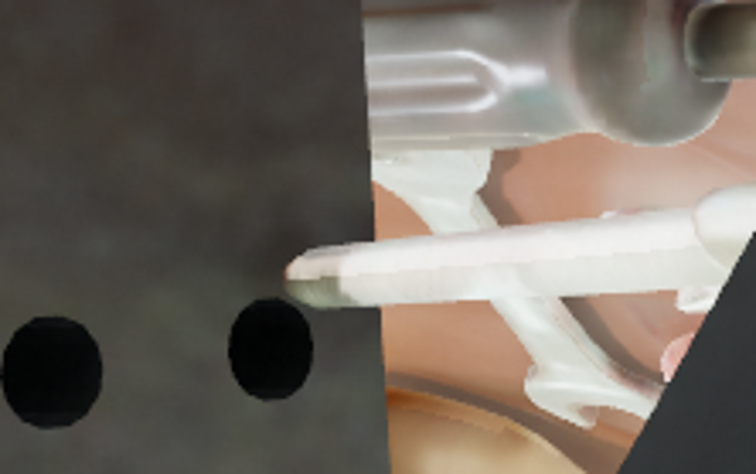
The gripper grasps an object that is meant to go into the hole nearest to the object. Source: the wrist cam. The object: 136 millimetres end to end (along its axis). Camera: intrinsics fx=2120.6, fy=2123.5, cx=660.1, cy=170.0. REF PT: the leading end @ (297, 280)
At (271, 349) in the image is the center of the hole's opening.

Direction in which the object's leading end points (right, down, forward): [-0.58, 0.08, 0.81]
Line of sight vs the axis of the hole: 38°
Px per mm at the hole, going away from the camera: 10.6
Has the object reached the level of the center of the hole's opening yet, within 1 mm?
Yes
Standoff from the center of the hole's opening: 1 mm
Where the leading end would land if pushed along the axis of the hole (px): (289, 280)
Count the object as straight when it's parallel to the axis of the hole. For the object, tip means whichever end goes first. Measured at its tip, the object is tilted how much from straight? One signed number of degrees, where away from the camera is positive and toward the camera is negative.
+13°
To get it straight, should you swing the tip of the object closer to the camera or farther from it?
closer
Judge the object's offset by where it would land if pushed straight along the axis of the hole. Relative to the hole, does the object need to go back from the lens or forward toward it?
Forward toward the lens, 2 mm.
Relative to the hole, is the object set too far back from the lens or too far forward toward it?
Too far back from the lens, 2 mm.
